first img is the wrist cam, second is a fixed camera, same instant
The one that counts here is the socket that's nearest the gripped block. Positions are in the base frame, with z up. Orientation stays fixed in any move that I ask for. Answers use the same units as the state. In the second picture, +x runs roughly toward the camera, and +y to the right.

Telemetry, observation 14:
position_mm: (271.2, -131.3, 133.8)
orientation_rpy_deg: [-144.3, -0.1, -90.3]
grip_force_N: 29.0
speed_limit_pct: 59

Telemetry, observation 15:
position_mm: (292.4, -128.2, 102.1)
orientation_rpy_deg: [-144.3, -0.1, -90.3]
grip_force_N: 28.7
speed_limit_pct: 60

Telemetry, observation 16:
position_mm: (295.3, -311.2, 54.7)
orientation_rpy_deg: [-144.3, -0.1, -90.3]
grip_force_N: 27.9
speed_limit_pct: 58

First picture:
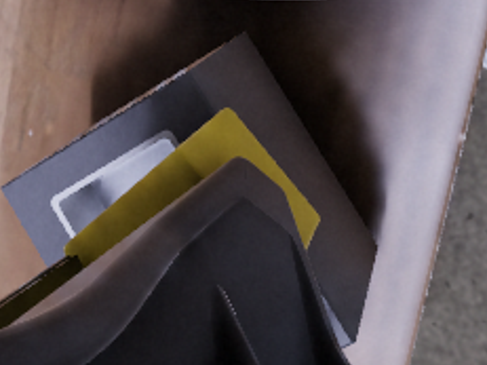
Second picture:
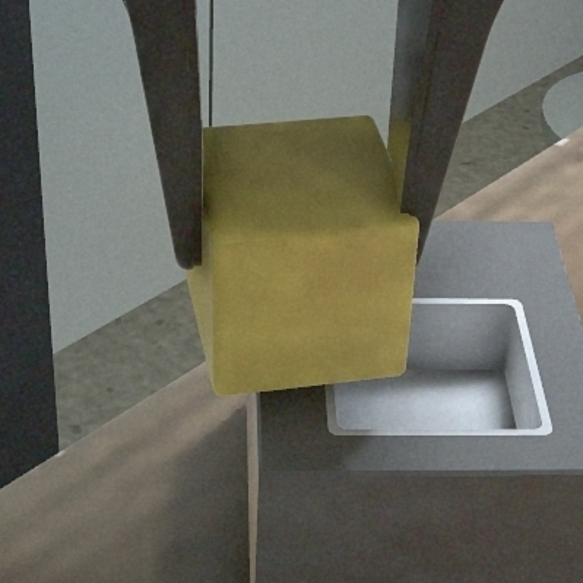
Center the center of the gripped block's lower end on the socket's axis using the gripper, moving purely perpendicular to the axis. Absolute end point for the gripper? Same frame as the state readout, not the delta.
(296.6, -292.4, 54.7)

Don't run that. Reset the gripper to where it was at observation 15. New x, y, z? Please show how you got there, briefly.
Now at (295.3, -311.2, 54.7)
Move by (-2.9, 183.0, 47.4)
x: 295.3 - 2.9 = 292.4
y: -311.2 + 183.0 = -128.2
z: 54.7 + 47.4 = 102.1
Answer: (292.4, -128.2, 102.1)
